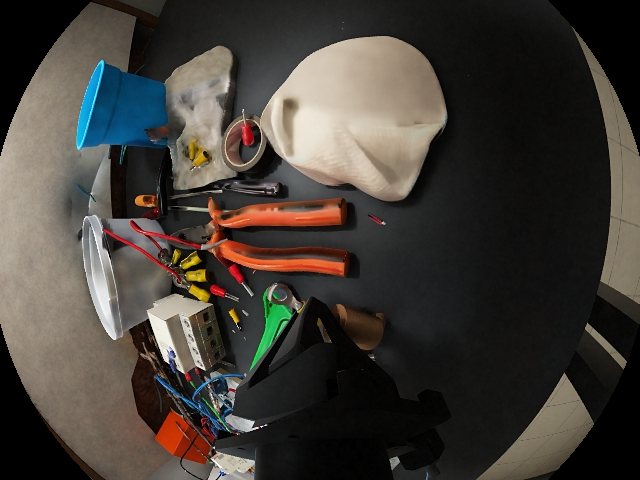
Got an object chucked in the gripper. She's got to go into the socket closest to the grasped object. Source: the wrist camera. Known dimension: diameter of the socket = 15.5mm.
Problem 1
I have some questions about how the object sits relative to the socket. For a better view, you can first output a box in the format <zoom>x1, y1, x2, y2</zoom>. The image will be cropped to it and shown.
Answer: <zoom>260, 260, 370, 370</zoom>
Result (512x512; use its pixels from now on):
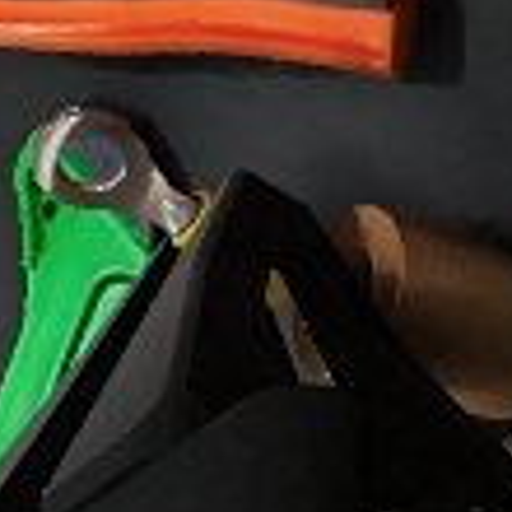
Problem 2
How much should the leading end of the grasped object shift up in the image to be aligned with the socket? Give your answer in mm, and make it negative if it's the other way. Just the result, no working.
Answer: -0.5
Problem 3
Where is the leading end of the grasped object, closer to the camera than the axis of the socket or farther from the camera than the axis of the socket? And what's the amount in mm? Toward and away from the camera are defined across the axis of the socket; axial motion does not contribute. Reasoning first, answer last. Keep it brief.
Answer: Leading end at [286, 270], socket at [343, 291]
Gap along the axis ≈ 9.4 mm
Pushed straight in, it lands at [335, 285]
Its miss has a component of 9.1 px farther from the camera
Scale that way ≈ 3.35 px/mm
Offset = 9.1 / 3.35 = 2.7 mm
Answer: 2.7 mm farther
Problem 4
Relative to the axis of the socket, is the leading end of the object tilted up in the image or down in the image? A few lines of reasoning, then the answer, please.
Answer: Leading end at [286, 270]
30 mm back along its center line: [126, 181]
If it were straight, that would be at [111, 211]
The difference has a component of 33.1 px up in the image
At about 6.87 px/mm, that's 33.1 / 6.87 = 4.8 mm
Its rear end leans asin(4.8 / 30) = 9° that way, so its leading end points down in the image
Answer: Down
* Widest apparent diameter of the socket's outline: 98 px
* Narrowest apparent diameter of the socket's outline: 53 px
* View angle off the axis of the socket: 58°
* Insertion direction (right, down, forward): [0.84, 0.42, 0.36]
